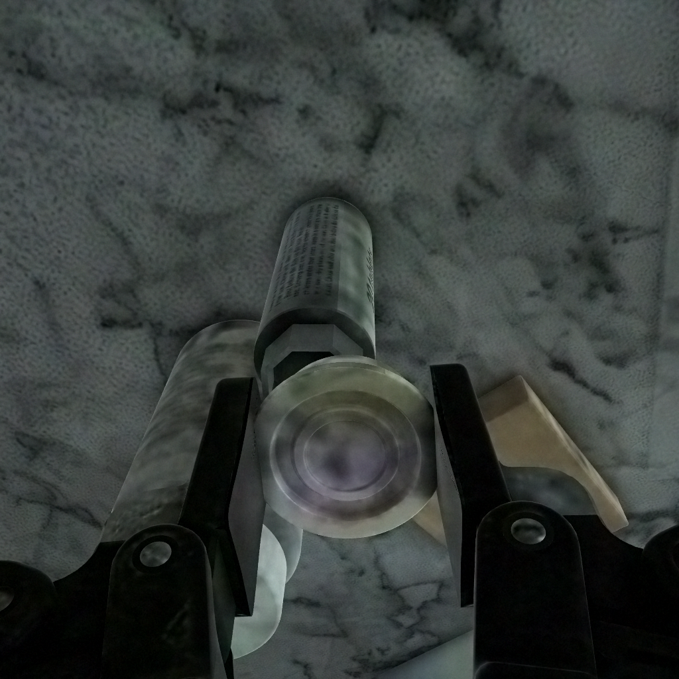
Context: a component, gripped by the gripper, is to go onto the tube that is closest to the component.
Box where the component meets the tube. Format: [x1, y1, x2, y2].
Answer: [190, 230, 480, 520]
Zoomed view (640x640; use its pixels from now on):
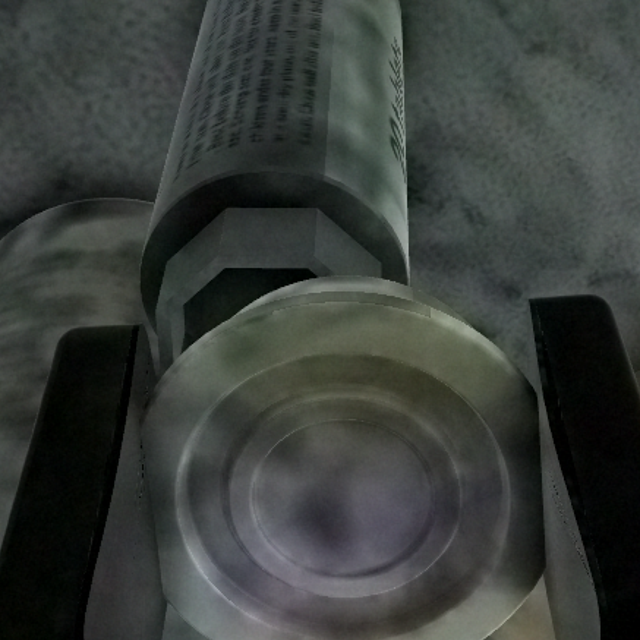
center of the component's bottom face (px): [347, 423]
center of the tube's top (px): [269, 350]
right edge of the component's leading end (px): [511, 436]
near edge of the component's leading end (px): [360, 273]
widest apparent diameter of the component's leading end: 327 px
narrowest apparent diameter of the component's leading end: 287 px
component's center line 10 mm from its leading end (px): [344, 484]
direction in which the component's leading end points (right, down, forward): [0.04, -0.38, 0.92]
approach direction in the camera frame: [0.03, -0.51, 0.86]
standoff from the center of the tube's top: 0.0176 m
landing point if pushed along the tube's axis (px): [350, 311]
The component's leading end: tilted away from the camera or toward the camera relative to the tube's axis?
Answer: away
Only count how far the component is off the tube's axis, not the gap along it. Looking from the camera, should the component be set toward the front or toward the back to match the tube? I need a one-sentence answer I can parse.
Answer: It should be set toward the back.
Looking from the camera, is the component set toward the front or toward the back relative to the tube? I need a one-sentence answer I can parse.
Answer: It is set toward the front.
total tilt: 8 degrees
